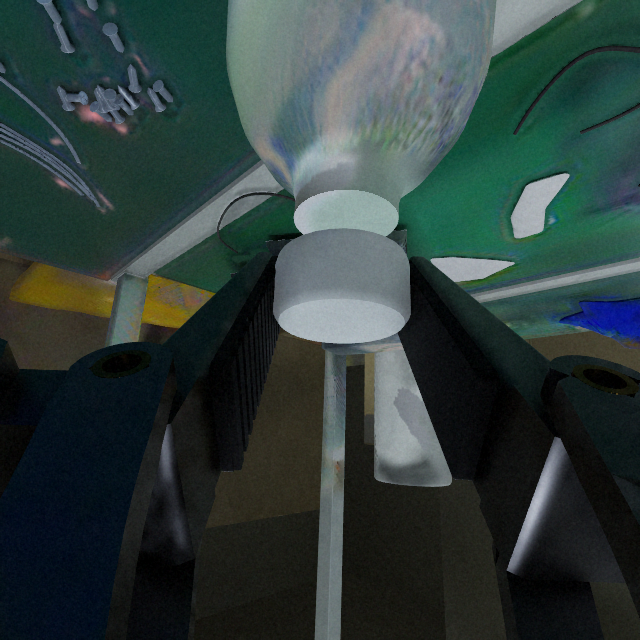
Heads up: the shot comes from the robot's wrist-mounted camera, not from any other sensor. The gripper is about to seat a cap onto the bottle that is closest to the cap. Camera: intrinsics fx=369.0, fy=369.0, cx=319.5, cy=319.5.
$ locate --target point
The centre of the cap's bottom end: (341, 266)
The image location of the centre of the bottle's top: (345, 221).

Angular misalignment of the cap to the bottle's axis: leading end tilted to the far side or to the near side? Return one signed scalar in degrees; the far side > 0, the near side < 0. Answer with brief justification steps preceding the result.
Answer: If it were straight, the cap would be seen about 65° from end-on
It's seen about 61° from end-on
Its rear end leans 65 - 61 = 4° to the near side, so its leading end points to the far side
Answer: 4

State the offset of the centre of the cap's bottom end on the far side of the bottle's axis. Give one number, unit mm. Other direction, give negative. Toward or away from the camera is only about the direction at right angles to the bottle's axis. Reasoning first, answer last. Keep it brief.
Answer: Leading end at (341, 266), bottle at (345, 221)
Gap along the axis ≈ 14.9 mm
Pushed straight on, it lands at (342, 217)
Its miss has a component of 3.8 px to the near side
Scale that way ≈ 1.89 px/mm
Offset = 3.8 / 1.89 = 2.0 mm
Answer: -2.0

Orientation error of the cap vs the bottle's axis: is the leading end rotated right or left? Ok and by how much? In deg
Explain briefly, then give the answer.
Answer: Leading end at (341, 266)
10 mm back along its center line: (341, 299)
If it were straight, that would be at (340, 300)
The difference has a component of 0.3 px right
At about 3.79 px/mm, that's 0.3 / 3.79 = 0.1 mm
Its rear end leans asin(0.1 / 10) = 1° that way, so its leading end points left
Answer: 1° left
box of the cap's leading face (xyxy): [276, 227, 408, 294]
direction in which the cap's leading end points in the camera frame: [0.03, -0.93, 0.36]
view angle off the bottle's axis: 59°
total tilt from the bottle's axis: 5°
